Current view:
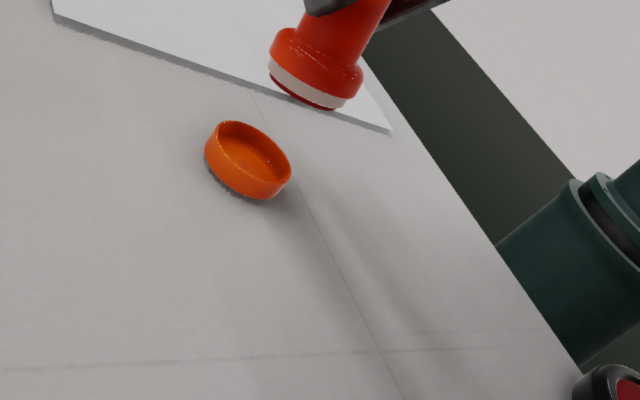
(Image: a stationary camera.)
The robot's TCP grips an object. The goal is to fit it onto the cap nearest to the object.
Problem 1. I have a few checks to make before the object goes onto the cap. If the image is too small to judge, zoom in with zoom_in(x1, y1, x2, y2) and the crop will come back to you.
zoom_in(90, 0, 400, 310)
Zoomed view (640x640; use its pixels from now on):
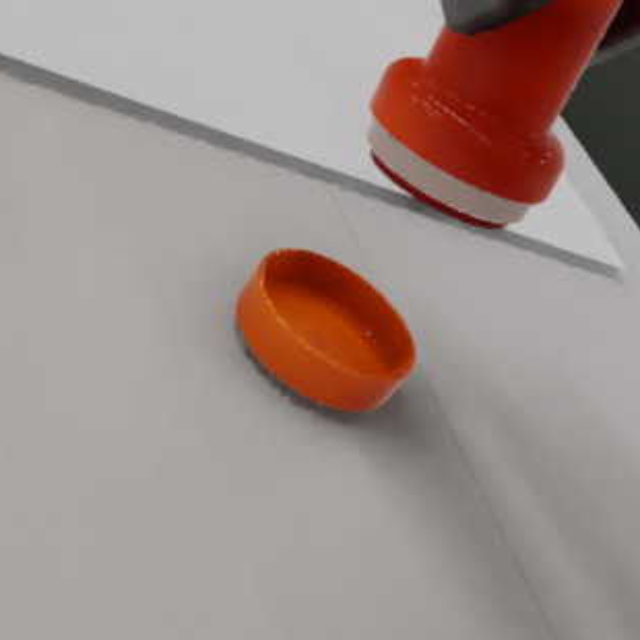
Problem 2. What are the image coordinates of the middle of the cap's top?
(340, 311)
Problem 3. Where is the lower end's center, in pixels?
(440, 186)
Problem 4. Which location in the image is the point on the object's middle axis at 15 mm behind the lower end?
(494, 83)
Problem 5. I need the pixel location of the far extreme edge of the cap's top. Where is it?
(365, 278)
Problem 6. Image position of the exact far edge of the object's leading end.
(454, 169)
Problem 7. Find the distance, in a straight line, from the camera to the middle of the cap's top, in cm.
17.1 cm
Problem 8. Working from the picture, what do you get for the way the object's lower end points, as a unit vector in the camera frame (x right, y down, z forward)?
[-0.47, 0.78, 0.41]
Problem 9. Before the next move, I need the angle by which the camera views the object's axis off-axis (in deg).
74°
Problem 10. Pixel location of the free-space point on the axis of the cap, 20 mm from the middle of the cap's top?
(422, 204)
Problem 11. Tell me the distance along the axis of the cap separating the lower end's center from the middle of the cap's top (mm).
22.6 mm
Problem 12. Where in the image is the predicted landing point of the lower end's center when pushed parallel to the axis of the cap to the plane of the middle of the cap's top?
(346, 308)
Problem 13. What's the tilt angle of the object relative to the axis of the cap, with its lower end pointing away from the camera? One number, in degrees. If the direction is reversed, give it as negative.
-5
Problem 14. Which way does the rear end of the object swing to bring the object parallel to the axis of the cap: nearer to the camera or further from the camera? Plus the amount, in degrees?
nearer, 5°
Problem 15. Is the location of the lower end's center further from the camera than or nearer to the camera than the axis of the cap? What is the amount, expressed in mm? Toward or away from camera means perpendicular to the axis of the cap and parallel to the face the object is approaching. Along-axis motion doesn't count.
further, 2.0 mm
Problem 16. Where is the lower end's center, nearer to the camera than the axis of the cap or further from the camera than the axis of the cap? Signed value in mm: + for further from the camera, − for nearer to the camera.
+2.0
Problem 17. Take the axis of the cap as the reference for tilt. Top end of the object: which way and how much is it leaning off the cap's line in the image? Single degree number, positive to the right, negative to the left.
-9°
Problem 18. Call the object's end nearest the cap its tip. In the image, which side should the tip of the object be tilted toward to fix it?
Left
